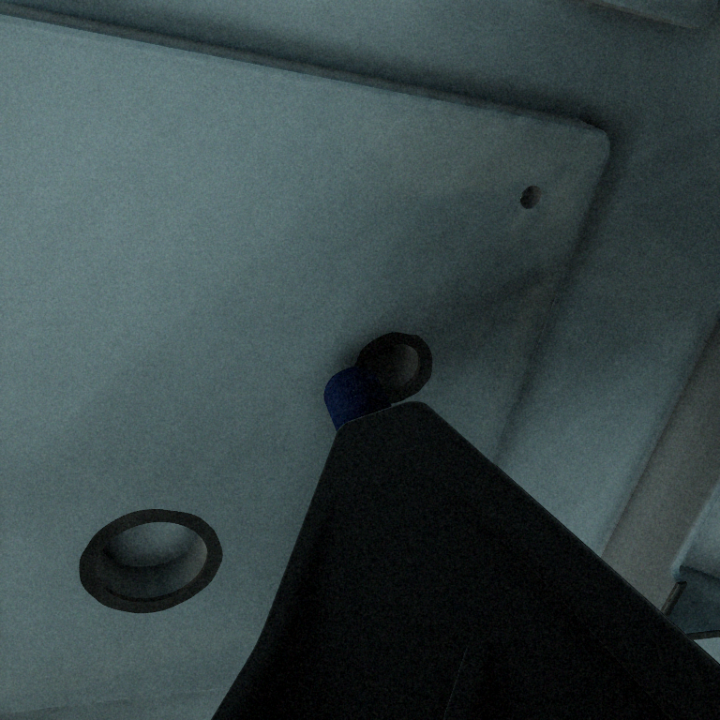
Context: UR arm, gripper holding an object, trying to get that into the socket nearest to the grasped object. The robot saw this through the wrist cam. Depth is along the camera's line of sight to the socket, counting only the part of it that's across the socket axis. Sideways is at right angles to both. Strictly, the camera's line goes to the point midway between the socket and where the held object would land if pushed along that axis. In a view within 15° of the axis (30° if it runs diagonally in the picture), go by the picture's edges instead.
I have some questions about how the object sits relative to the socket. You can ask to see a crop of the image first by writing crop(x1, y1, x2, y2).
crop(210, 290, 490, 570)
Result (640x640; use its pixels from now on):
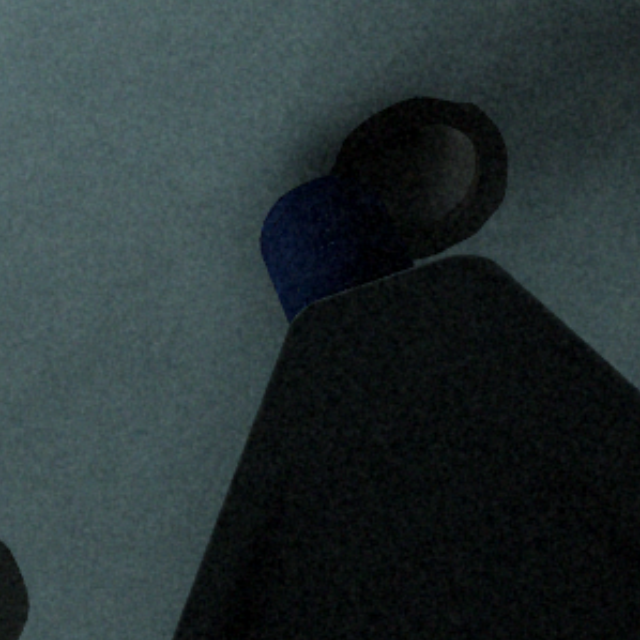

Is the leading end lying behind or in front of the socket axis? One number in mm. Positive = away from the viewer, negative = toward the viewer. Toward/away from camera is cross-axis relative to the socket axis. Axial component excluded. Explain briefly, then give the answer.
Leading end at (321, 227), socket at (418, 181)
Gap along the axis ≈ 5.1 mm
Pushed straight in, it lands at (298, 185)
Its miss has a component of 58.6 px toward the viewer
Scale that way ≈ 12.23 px/mm
Offset = 58.6 / 12.23 = 4.8 mm
Answer: -4.8
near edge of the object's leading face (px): (292, 180)
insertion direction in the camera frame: [-0.30, -0.50, 0.81]
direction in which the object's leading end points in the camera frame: [-0.25, -0.52, 0.82]
